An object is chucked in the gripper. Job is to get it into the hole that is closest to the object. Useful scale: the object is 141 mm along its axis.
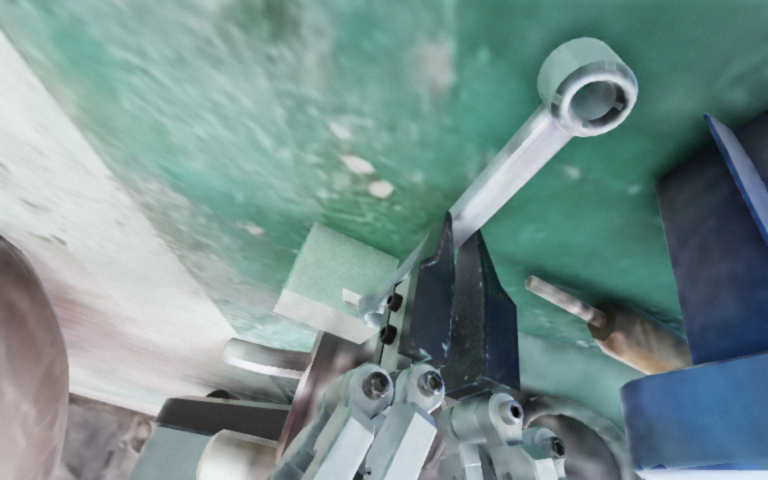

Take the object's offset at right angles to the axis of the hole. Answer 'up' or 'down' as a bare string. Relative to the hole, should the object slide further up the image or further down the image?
up
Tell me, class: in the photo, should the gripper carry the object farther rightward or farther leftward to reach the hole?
It should carry it farther leftward.
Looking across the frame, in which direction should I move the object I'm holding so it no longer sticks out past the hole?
To the left.
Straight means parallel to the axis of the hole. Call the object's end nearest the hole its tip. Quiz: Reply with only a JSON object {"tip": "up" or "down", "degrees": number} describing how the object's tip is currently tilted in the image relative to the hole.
{"tip": "down", "degrees": 10}
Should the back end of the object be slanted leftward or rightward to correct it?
It should be slanted leftward.
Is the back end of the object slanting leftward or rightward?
It slants rightward.
